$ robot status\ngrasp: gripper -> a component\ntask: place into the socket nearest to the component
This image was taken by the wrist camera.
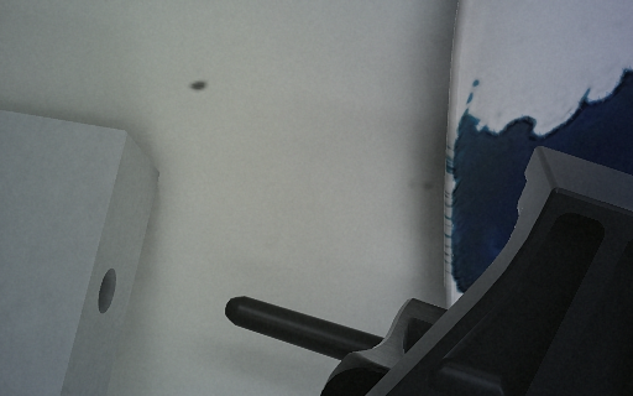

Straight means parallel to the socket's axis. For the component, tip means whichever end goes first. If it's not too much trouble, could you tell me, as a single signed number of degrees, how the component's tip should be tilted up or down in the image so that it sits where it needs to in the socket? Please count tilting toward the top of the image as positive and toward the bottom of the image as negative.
-7°
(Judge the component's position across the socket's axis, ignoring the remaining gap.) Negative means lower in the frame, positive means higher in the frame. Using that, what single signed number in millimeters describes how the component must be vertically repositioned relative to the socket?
-1.6 mm
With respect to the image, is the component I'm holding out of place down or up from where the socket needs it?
up
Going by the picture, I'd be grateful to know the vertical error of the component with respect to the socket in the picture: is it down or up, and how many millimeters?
Up, 1.6 mm
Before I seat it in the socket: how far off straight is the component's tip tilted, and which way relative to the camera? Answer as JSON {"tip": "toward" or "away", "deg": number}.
{"tip": "toward", "deg": 5}
